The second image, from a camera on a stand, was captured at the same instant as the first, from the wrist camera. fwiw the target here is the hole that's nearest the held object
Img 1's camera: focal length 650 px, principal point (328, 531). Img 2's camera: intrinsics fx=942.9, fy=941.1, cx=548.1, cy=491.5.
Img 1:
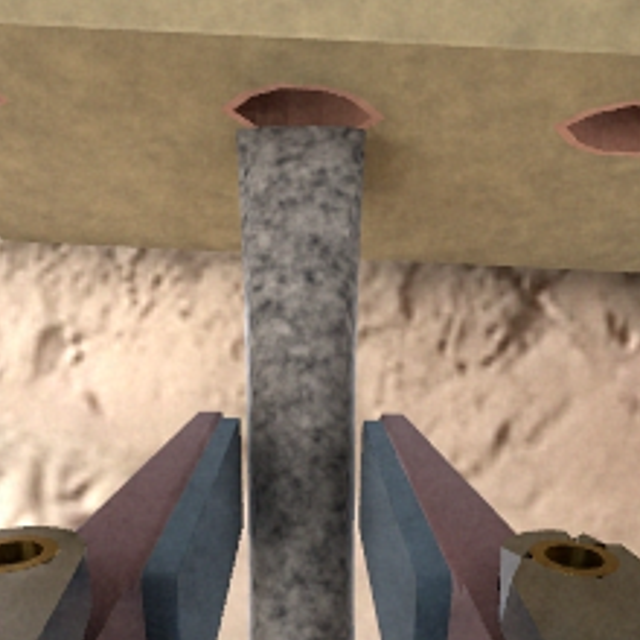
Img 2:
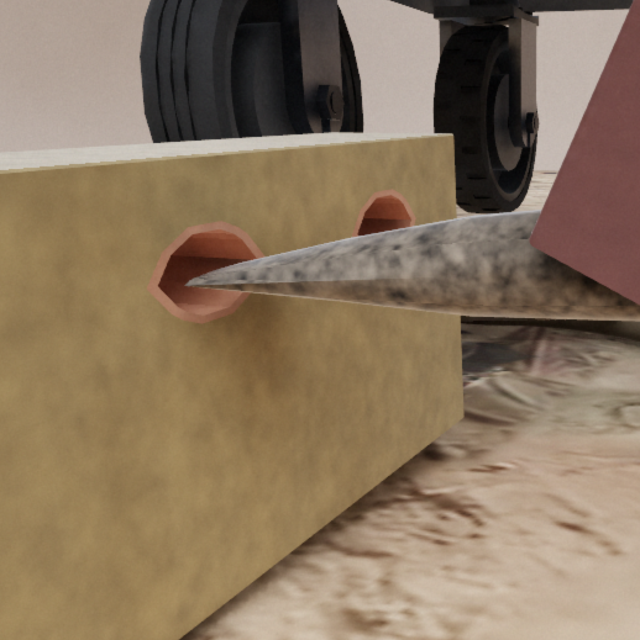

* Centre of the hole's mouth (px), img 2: (211, 272)
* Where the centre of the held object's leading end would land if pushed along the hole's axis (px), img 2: (210, 271)
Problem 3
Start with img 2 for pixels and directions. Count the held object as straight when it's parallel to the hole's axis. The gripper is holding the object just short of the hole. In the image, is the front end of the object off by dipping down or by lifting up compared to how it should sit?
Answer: down
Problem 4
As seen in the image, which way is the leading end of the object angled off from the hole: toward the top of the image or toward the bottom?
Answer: bottom
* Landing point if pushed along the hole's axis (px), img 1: (301, 113)
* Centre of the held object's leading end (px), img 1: (300, 129)
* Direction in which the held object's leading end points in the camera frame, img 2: [-0.97, -0.03, 0.25]
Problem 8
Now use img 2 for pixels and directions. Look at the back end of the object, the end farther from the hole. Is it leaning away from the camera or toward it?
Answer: Away
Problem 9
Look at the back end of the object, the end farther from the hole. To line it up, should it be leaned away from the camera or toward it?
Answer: Toward it
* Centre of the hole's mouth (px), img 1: (302, 113)
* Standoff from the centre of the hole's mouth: 3.1 mm
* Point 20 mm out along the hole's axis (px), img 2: (322, 278)
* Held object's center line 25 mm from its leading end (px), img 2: (371, 268)
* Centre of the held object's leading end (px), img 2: (227, 272)
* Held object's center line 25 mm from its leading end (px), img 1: (300, 257)
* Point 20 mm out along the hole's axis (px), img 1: (297, 219)
